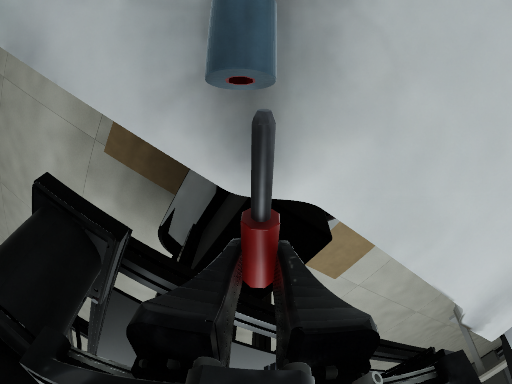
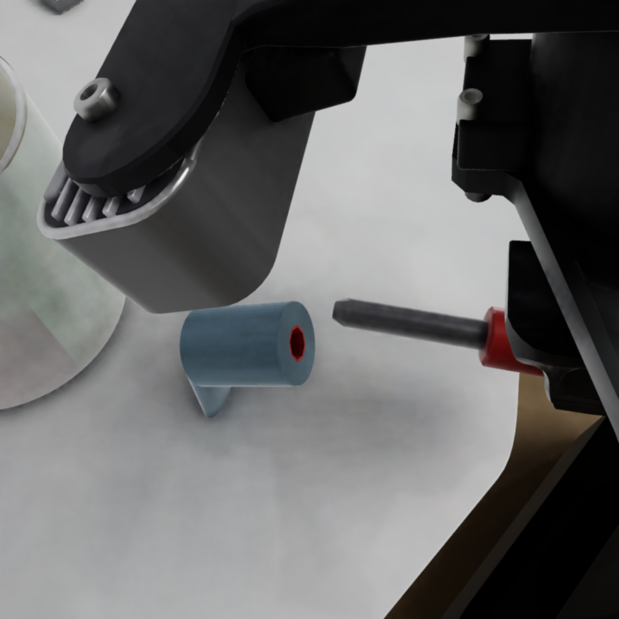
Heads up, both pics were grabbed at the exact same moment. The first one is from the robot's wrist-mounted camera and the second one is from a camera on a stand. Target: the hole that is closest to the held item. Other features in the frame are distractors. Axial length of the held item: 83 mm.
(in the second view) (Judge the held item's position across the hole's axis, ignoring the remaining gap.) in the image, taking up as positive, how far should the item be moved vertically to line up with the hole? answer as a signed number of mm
-9.3 mm

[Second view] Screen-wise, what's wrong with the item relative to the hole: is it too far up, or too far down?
It's too far up on the screen.

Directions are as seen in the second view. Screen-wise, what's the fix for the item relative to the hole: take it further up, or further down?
Take it further down on the screen.

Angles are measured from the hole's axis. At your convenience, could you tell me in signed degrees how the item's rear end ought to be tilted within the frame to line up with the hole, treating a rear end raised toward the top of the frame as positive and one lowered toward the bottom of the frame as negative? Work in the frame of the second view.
+12°

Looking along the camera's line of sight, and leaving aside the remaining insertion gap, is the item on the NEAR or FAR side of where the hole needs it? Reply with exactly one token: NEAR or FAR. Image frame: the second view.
FAR

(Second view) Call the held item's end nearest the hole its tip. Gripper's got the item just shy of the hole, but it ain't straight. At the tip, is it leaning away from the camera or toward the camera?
Toward

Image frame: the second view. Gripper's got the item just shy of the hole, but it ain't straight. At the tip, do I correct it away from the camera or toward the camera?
Away

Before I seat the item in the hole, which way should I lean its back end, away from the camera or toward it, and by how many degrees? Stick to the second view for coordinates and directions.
Toward the camera, by 21 degrees.
